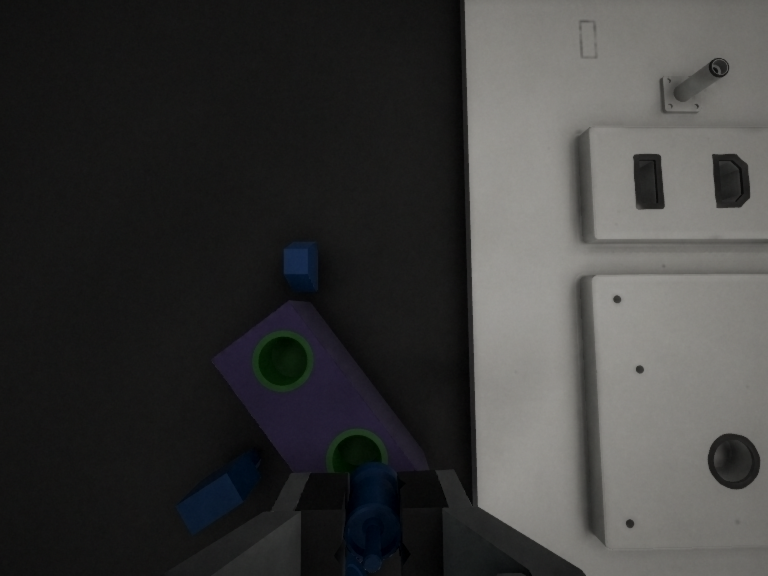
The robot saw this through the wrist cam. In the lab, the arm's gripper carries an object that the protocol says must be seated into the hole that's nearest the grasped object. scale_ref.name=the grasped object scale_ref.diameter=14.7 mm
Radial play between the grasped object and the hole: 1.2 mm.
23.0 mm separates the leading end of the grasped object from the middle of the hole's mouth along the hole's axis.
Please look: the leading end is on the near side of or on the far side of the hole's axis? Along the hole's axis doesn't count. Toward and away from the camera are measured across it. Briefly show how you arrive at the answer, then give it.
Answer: Leading end at [373, 486], hole at [357, 460]
Gap along the axis ≈ 23.0 mm
Pushed straight in, it lands at [374, 447]
Its miss has a component of 13.8 px to the near side
Scale that way ≈ 2.97 px/mm
Offset = 13.8 / 2.97 = 4.6 mm
So: near side

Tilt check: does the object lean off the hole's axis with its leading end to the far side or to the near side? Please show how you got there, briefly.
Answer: If it were straight, the object would be seen about 30° from end-on
It's seen about 35° from end-on
Its rear end leans 35 - 30 = 5° to the far side, so its leading end points to the near side
So: near side

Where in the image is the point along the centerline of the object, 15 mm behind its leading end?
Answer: [372, 533]

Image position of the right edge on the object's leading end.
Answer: [400, 488]

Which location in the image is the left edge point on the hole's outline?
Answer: [332, 458]

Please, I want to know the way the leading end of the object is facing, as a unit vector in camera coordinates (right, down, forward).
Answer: [-0.02, -0.03, 1.00]

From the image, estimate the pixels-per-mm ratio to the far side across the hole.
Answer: 3.0

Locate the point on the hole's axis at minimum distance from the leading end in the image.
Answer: [351, 503]
